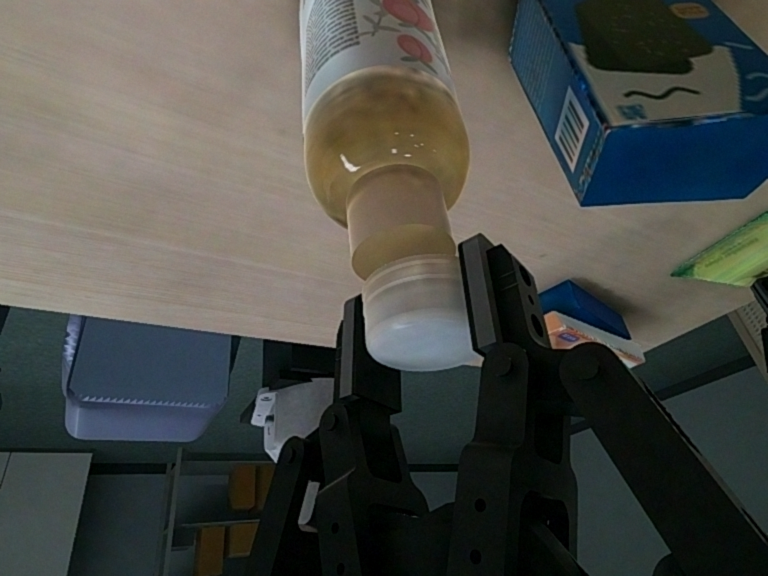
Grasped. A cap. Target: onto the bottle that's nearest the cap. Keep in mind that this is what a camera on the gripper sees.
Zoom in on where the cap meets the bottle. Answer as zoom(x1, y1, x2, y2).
zoom(320, 150, 580, 410)
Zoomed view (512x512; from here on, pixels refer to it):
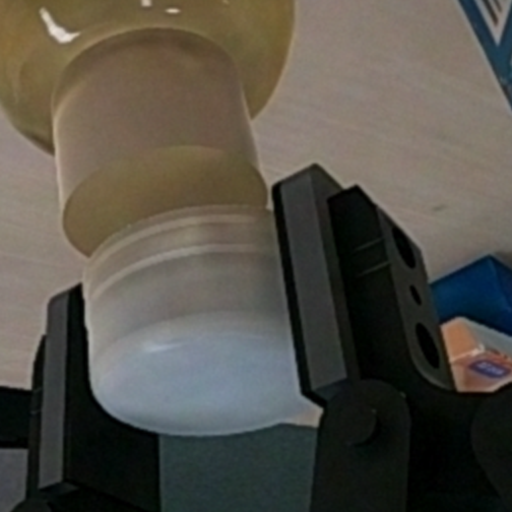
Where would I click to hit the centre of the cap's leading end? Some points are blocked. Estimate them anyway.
(206, 276)
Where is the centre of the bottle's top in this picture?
(165, 213)
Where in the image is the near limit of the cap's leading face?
(194, 205)
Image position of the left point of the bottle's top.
(63, 232)
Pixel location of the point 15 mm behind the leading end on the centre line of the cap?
(215, 357)
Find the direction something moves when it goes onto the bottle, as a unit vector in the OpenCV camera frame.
[-0.12, -0.84, 0.53]
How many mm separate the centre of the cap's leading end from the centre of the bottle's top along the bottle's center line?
11.5 mm
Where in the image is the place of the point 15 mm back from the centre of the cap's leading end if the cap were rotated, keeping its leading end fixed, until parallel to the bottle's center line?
(221, 356)
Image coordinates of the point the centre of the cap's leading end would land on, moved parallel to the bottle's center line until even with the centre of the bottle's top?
(195, 220)
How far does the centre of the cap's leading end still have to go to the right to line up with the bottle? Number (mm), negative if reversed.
-4.8
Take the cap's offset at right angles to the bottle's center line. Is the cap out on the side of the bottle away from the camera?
Yes
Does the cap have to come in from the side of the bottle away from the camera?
Yes
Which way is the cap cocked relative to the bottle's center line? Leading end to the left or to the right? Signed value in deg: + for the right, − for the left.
+3.9
